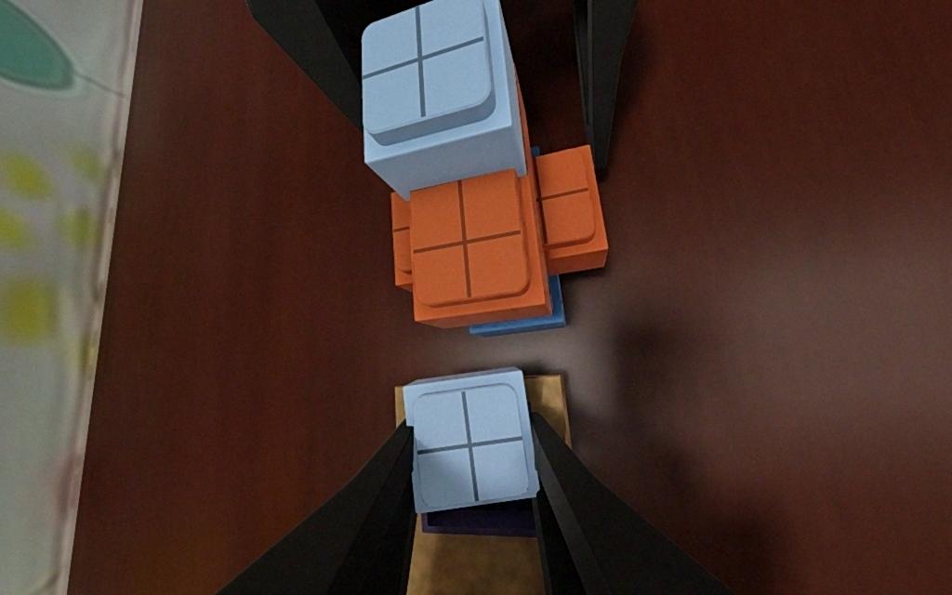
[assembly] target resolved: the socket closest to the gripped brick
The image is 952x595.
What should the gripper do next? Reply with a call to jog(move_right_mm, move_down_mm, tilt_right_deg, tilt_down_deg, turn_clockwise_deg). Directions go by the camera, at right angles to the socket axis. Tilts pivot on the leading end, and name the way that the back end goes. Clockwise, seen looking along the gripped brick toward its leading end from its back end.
jog(-0.6, 14.0, -16, -2, 3)
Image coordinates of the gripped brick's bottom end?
[471, 424]
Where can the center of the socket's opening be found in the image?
[475, 467]
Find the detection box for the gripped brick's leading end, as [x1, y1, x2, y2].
[414, 366, 530, 485]
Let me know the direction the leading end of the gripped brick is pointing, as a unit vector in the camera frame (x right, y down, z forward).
[0.01, 0.14, 0.99]
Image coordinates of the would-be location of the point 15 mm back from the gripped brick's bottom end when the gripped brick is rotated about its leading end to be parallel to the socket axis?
[455, 433]
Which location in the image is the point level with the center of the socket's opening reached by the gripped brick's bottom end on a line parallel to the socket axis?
[477, 421]
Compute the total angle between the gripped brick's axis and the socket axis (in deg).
15.7
